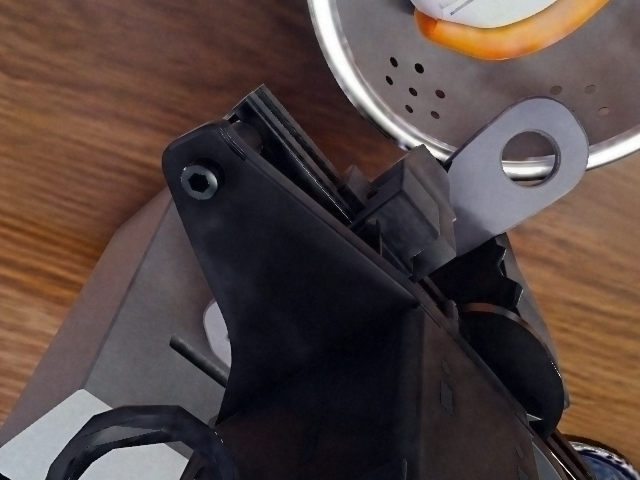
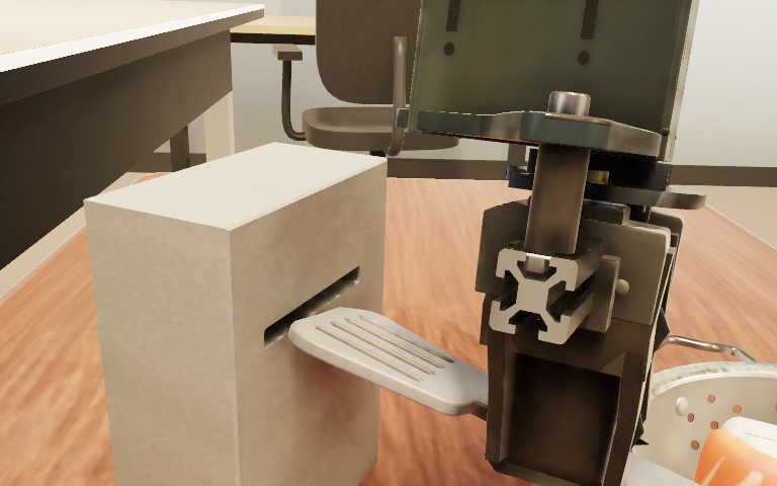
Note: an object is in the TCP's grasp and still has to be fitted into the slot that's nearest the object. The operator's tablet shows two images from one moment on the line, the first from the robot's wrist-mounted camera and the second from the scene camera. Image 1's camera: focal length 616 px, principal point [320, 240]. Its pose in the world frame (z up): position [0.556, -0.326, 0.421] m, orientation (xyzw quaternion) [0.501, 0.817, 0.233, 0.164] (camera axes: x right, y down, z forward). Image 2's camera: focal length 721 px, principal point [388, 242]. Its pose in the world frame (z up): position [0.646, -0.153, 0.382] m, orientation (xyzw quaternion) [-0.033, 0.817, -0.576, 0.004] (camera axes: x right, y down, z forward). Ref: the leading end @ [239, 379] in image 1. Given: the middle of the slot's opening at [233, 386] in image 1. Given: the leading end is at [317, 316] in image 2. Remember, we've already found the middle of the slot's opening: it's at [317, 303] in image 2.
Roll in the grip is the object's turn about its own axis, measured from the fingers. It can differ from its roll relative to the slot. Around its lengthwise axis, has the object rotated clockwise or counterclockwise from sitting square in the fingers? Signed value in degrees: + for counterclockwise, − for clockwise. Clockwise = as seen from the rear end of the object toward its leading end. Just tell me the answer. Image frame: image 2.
-5

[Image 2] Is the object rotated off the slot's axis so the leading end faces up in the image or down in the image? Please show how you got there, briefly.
Leading end at [317, 316]
50 mm back along its center line: [523, 422]
If it were straight, that would be at [538, 371]
The difference has a component of 54.0 px down in the image
At about 5.16 px/mm, that's 54.0 / 5.16 = 10.5 mm
Its rear end leans asin(10.5 / 50) = 12° that way, so its leading end points up in the image
=> Up

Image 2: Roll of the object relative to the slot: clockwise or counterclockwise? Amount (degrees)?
Clockwise, 17 degrees

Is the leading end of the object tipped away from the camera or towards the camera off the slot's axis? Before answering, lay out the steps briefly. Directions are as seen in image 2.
If it were straight, the object would be seen about 62° from end-on
It's seen about 67° from end-on
Its rear end leans 67 - 62 = 5° away from the camera, so its leading end points towards the camera
=> Towards

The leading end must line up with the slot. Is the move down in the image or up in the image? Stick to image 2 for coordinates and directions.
Up

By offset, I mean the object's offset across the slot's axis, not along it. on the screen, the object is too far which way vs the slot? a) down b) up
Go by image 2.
a
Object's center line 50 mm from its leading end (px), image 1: [397, 257]
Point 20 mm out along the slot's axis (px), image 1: [293, 348]
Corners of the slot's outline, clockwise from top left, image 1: [173, 332], [290, 422], [288, 436], [168, 345]
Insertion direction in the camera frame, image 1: [-0.75, 0.54, 0.38]
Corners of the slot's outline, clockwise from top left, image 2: [263, 330], [360, 264], [359, 281], [264, 350]
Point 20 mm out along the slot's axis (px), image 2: [398, 322]
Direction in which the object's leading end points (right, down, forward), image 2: [-0.85, -0.38, 0.35]
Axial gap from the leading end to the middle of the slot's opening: 0.6 mm
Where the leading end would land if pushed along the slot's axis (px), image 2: [314, 315]
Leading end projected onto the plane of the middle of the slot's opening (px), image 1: [237, 380]
